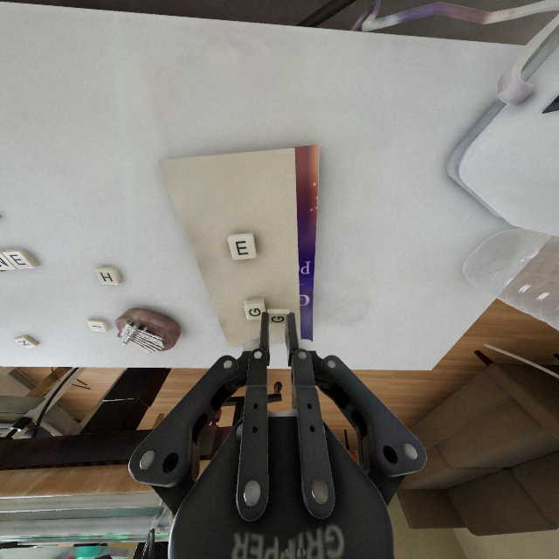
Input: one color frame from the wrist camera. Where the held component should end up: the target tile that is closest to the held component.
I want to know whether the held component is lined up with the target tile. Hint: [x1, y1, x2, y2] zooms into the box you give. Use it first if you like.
[210, 240, 330, 360]
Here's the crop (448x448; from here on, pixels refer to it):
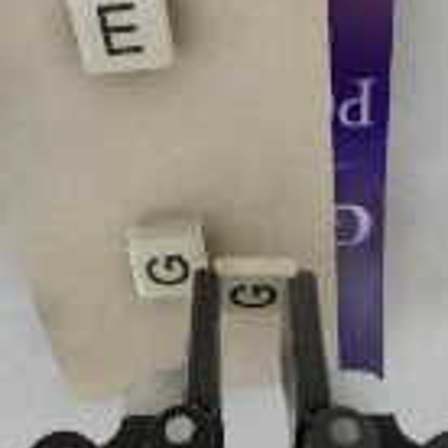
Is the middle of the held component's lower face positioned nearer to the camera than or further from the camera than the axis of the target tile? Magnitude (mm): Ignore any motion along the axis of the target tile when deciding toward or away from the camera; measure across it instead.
8.8 mm nearer
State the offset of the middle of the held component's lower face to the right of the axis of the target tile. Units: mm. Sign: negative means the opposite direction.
22.1
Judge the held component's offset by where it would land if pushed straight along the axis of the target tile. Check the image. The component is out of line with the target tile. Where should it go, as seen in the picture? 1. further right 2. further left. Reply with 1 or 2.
2
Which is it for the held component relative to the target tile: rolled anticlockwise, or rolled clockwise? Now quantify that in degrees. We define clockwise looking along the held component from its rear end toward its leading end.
8 deg clockwise
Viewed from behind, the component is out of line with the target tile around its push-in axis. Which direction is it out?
Clockwise
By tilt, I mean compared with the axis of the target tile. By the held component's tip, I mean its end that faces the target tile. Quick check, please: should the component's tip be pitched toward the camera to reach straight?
No
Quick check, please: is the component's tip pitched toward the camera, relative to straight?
Yes
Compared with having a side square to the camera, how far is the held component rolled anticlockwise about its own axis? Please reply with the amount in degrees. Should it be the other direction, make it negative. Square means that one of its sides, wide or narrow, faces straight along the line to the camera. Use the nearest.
-4
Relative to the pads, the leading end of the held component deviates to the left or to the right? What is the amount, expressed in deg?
Hard to tell from this view: somewhere between 33 deg left and 5 deg right. A closer look or another angle would help.
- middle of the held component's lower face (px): (254, 278)
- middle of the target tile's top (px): (169, 271)
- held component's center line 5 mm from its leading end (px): (255, 296)
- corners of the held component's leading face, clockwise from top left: (216, 256), (297, 257), (290, 298), (215, 298)
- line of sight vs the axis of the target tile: 43 deg
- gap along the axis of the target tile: 9.9 mm
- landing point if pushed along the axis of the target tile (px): (254, 251)
